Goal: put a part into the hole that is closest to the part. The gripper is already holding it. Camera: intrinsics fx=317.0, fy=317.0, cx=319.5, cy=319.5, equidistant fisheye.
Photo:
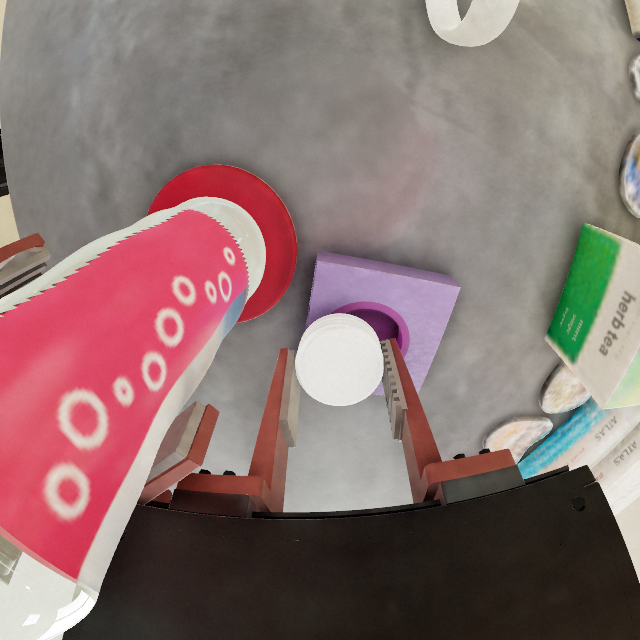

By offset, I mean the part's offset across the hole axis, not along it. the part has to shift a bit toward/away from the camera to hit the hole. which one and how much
away, 5 mm

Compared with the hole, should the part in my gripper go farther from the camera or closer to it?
It should go farther from the camera.

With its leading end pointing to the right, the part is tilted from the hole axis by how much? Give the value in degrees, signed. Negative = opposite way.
0.1

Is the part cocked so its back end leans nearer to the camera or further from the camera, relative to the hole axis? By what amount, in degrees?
nearer, 12.8°

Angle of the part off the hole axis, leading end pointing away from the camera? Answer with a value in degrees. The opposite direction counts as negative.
12.8
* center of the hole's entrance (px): (363,344)
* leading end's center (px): (339,352)
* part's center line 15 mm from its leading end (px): (339,365)
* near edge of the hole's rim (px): (360,308)
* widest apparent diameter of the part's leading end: 81 px
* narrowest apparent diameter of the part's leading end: 75 px
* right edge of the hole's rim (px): (402,340)
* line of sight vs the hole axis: 34.1°
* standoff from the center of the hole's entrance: 12 mm
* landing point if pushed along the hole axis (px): (339,338)
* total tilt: 12.8°
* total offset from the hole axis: 13 mm
